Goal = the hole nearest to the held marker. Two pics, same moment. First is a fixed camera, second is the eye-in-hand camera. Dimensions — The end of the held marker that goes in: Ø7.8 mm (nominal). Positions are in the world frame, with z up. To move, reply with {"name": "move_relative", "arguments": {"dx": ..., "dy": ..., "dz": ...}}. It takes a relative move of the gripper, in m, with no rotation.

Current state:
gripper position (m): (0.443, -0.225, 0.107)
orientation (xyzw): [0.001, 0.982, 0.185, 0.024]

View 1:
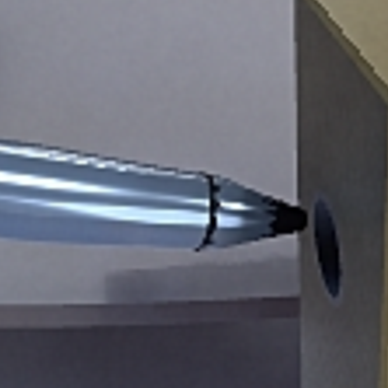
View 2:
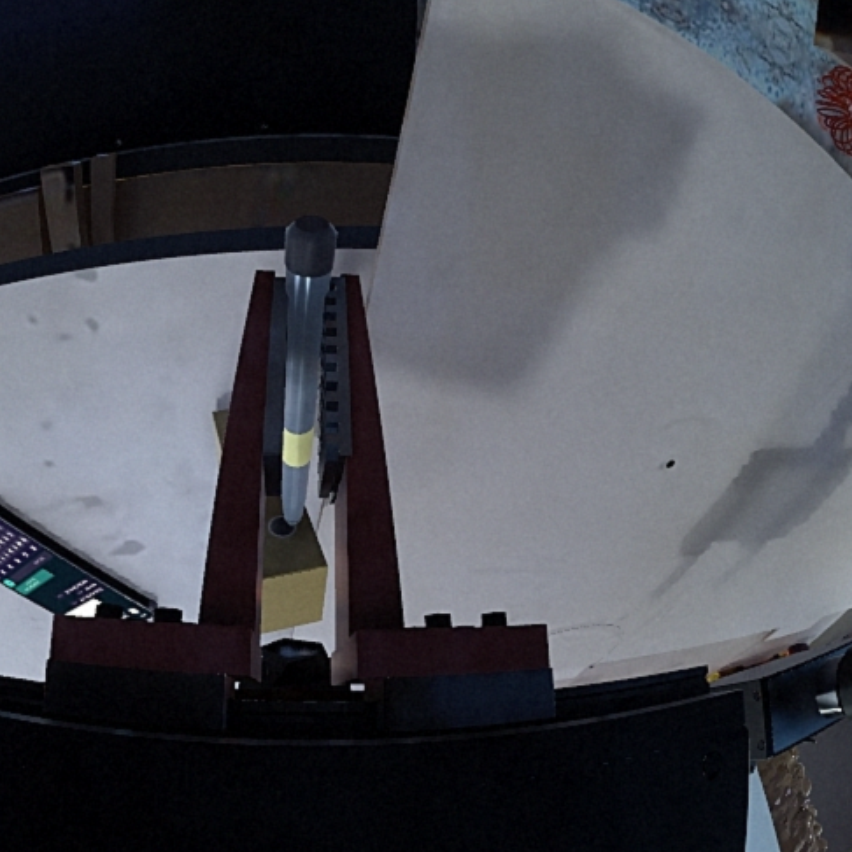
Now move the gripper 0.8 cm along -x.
{"name": "move_relative", "arguments": {"dx": -0.008, "dy": 0.000, "dz": 0.000}}
